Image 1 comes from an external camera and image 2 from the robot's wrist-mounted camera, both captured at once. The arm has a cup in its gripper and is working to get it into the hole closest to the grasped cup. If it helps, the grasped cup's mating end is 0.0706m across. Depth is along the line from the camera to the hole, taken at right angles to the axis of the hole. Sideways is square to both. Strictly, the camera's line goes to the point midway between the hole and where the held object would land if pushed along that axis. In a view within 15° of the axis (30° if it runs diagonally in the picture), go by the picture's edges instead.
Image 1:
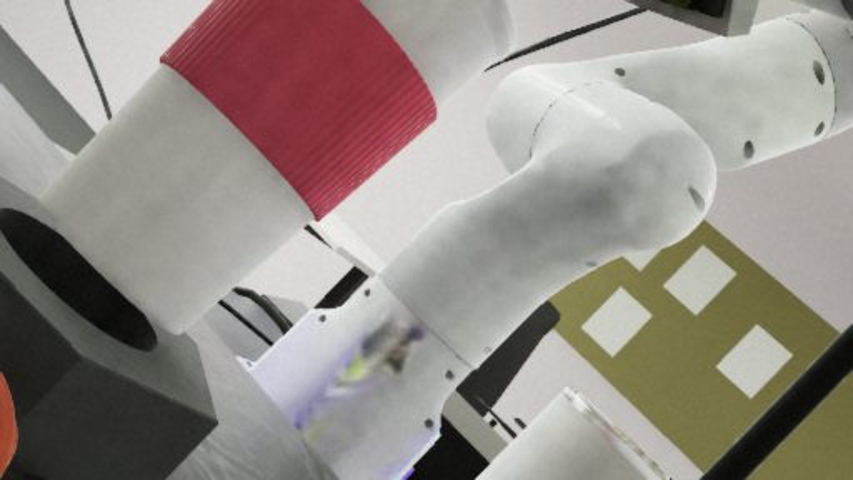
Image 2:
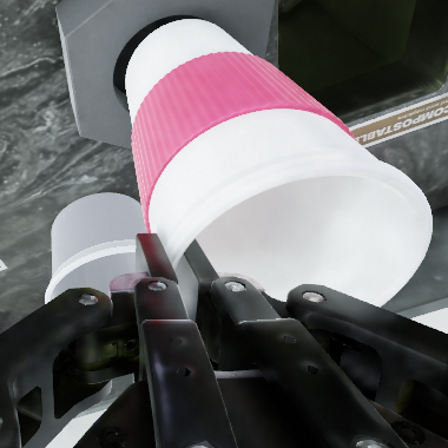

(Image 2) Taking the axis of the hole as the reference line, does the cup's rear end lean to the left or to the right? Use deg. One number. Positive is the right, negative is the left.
-1

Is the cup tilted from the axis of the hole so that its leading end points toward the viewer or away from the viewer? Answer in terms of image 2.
away

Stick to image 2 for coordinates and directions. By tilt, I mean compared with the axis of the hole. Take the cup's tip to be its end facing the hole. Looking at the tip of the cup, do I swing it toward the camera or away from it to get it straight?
Toward

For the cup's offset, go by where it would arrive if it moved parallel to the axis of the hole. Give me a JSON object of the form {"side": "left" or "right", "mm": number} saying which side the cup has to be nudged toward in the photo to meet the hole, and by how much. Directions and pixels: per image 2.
{"side": "left", "mm": 5}

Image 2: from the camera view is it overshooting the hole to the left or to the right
to the right

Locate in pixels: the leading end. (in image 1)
(107, 269)

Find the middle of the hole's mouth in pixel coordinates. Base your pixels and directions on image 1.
(80, 279)

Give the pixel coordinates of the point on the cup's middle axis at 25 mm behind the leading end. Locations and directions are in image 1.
(159, 218)

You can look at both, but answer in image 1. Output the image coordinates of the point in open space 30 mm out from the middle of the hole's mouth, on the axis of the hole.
(139, 217)

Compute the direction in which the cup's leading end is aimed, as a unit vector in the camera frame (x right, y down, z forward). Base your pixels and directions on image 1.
[-0.70, 0.70, -0.13]

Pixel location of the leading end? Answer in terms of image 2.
(181, 75)

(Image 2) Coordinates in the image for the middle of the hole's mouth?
(170, 72)

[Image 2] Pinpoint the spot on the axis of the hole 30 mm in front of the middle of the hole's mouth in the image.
(185, 99)

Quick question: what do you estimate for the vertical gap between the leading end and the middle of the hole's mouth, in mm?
9 mm

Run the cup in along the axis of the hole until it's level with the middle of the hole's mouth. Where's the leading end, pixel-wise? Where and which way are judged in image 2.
(176, 68)

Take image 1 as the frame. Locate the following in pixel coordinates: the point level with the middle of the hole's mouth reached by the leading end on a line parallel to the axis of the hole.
(89, 288)
